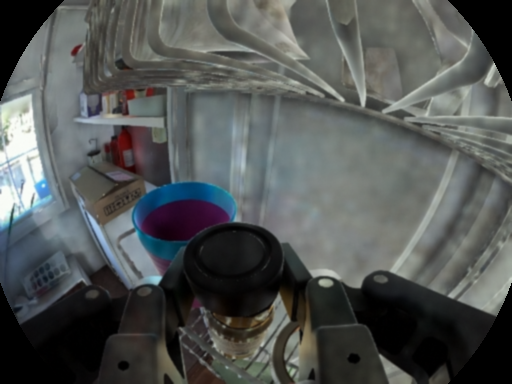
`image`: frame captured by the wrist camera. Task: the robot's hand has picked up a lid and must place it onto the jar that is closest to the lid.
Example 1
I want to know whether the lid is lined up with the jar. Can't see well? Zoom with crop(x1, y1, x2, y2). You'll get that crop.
crop(160, 190, 310, 340)
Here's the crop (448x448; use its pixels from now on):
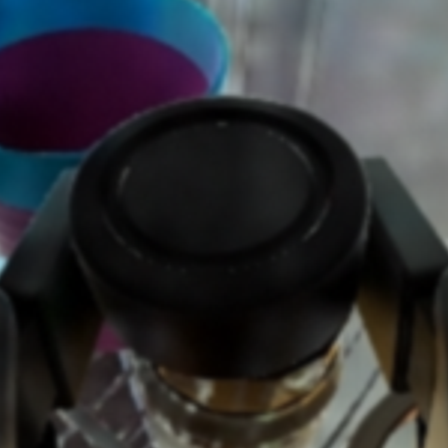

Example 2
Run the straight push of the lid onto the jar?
No. Tilt the lid's rear end 7° right and 2° towards the camera, pivoting on its bottom. Shift the lid 3.2 mm right. Then guide it straight on.

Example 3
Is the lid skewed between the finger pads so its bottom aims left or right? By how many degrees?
Right, 2°

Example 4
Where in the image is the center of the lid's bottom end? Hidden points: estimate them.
(226, 263)

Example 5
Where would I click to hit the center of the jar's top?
(244, 284)

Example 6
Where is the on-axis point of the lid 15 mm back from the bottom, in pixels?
(218, 202)

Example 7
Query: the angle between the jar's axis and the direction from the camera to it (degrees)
33°

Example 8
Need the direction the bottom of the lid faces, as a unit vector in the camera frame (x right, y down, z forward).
[0.01, 0.90, 0.44]

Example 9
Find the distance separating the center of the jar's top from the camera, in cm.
10.1 cm

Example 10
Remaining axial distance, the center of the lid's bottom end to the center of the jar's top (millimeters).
7.0 mm

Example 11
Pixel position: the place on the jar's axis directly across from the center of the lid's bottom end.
(246, 262)

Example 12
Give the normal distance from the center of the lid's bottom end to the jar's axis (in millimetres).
3.3 mm
